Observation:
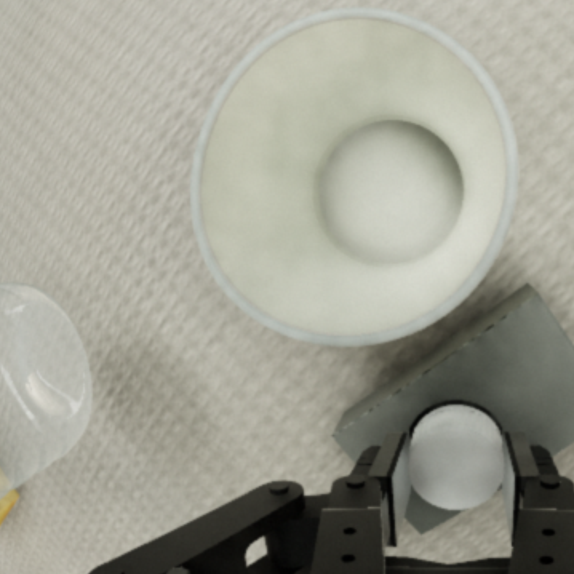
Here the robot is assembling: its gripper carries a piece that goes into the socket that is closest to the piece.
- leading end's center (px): (456, 446)
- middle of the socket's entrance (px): (455, 445)
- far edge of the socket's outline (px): (456, 487)
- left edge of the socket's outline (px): (406, 445)
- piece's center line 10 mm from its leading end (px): (456, 459)
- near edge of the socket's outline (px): (455, 400)
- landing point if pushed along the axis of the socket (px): (456, 445)
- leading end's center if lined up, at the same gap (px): (455, 447)
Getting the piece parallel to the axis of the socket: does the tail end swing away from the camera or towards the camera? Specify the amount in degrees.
2° away
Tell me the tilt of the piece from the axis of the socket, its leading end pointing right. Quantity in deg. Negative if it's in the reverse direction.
+1
